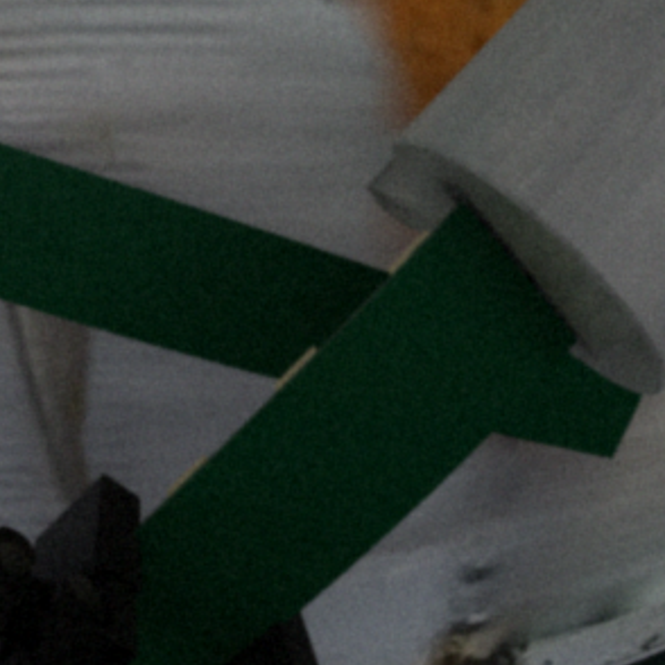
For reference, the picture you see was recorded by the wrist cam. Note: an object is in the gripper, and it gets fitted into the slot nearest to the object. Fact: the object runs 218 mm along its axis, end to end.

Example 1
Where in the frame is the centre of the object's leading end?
(521, 272)

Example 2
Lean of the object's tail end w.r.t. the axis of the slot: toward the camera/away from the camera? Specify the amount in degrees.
0.8 degrees away

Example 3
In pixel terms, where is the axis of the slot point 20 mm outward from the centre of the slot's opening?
(429, 374)

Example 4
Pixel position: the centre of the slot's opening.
(522, 273)

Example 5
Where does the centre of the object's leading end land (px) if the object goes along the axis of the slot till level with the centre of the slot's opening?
(523, 270)

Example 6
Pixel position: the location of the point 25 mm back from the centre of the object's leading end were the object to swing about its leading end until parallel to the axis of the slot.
(402, 401)

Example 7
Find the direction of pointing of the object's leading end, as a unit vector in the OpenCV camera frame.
[0.69, -0.72, -0.04]

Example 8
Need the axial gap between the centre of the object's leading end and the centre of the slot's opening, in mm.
0.4

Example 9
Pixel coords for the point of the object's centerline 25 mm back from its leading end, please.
(401, 400)

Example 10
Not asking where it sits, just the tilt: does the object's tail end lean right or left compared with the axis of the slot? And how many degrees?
0.5 degrees left
